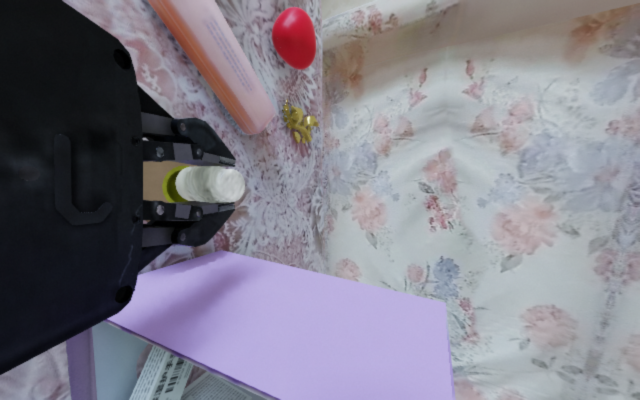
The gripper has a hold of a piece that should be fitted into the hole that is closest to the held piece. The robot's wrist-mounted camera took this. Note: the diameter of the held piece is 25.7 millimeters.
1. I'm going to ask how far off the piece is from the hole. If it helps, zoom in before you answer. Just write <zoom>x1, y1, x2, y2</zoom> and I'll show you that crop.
<zoom>110, 120, 250, 260</zoom>
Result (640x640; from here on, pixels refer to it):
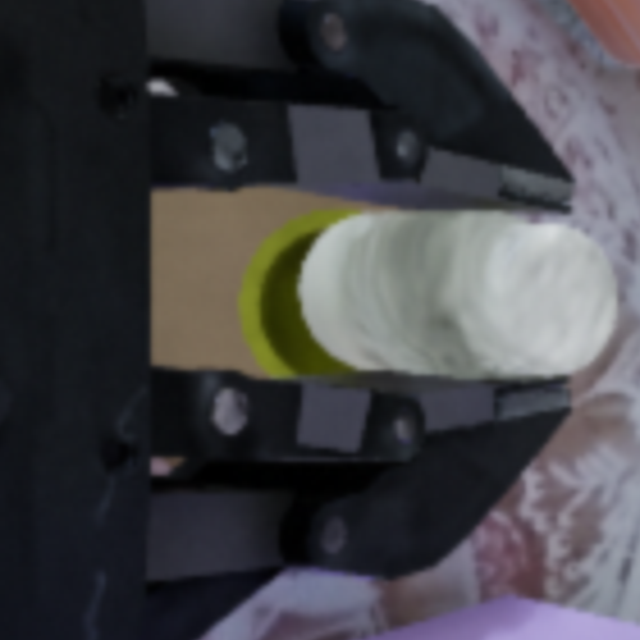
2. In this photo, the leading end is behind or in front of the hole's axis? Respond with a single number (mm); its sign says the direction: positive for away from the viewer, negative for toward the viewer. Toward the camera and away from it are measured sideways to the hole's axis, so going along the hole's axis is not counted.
-9.4
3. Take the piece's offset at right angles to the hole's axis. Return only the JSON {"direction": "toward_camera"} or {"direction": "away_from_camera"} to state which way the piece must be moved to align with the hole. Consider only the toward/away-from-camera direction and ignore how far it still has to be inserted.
{"direction": "away_from_camera"}
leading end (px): [376, 292]
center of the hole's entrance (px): [347, 307]
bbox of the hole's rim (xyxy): [259, 226, 423, 386]
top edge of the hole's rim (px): [352, 226]
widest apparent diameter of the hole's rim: 164 px
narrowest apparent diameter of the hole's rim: 160 px
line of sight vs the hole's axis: 29.0 degrees
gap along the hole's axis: 25.1 mm
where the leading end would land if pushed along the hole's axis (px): [293, 286]
